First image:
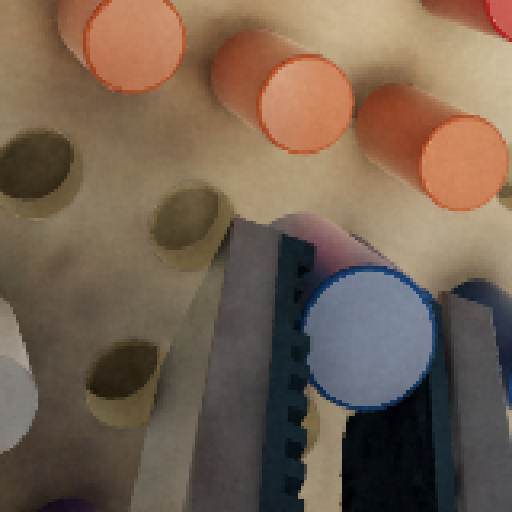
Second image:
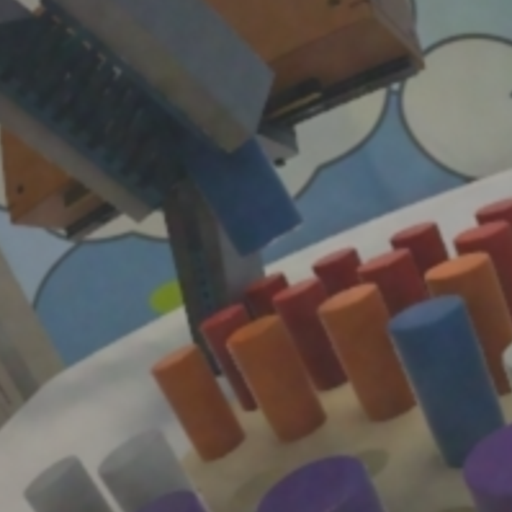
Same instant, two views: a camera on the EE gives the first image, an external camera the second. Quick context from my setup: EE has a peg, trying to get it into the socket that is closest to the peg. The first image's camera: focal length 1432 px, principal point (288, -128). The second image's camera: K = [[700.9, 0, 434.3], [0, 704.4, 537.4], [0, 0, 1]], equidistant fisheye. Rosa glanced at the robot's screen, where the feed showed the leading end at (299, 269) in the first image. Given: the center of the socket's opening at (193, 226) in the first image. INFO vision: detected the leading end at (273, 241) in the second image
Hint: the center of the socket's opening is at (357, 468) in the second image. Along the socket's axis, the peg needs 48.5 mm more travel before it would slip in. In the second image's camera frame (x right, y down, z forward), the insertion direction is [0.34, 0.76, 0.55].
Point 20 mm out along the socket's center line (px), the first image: (222, 262)
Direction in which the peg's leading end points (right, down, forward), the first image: [-0.16, 0.10, 0.98]
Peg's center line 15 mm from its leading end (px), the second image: (235, 176)
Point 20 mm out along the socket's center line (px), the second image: (317, 385)
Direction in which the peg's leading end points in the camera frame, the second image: [0.46, 0.77, 0.43]
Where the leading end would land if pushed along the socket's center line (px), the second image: (369, 447)
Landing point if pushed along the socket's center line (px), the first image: (212, 180)
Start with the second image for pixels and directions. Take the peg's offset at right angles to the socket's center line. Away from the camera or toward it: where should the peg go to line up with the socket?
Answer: Toward it
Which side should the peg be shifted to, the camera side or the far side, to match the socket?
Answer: The camera side, 7 mm.
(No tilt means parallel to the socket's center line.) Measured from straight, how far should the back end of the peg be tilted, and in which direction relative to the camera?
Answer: 8°, toward the camera
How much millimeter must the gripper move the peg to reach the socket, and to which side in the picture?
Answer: 4 mm to the left
